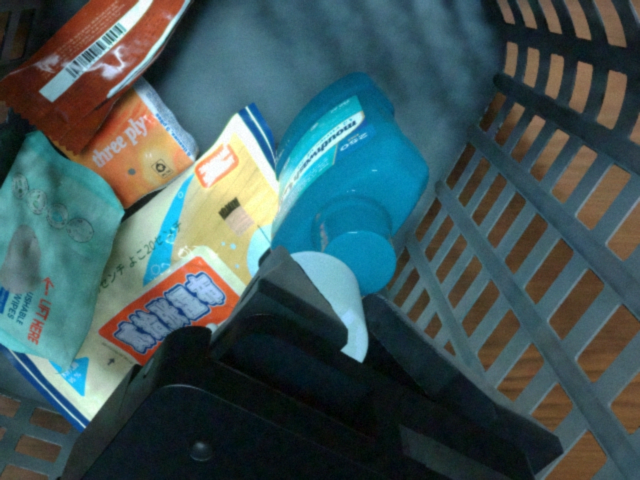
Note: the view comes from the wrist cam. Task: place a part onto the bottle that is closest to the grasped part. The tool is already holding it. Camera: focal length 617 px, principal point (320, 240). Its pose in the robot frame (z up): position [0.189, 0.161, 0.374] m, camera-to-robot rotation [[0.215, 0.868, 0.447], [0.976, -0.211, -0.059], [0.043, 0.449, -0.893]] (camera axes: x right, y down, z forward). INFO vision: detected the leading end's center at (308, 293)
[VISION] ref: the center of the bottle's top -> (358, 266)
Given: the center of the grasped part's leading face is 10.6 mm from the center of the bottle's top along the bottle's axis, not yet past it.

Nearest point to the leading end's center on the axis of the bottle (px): (361, 282)
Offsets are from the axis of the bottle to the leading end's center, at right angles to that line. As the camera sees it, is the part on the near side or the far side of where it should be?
the far side
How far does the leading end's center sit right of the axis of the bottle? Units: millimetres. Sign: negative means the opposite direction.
-17.6
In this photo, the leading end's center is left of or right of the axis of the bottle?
Left
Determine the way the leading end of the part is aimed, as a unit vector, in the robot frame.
[-0.07, 0.02, -1.00]
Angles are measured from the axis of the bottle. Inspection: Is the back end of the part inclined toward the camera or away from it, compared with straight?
The back end is inclined 4° away from the camera.
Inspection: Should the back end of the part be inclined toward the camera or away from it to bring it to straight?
The back end should be inclined 4° toward the camera.
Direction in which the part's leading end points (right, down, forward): [-0.04, -0.51, 0.86]
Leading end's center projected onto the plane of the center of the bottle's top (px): (307, 277)
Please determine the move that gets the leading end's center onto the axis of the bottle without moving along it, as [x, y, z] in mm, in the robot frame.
[0.0, 17.7, 0.0]
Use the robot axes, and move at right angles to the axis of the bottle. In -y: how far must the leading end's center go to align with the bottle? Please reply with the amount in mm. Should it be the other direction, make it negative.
-17.7
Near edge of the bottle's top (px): (355, 231)
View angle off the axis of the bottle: 30°
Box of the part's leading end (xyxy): [256, 250, 359, 333]
